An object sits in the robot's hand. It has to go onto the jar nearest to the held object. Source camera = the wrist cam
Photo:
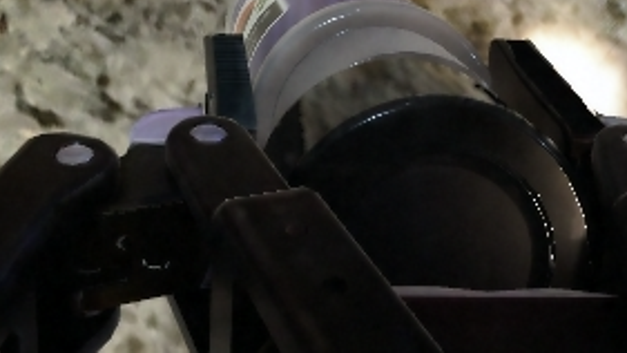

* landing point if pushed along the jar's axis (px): [385, 180]
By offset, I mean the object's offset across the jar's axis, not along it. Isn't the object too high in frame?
No
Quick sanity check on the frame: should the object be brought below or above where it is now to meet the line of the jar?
Above
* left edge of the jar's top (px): [284, 166]
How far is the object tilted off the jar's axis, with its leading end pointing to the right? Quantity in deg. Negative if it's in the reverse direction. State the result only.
0
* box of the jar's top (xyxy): [285, 51, 518, 276]
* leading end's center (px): [394, 197]
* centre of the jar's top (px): [402, 165]
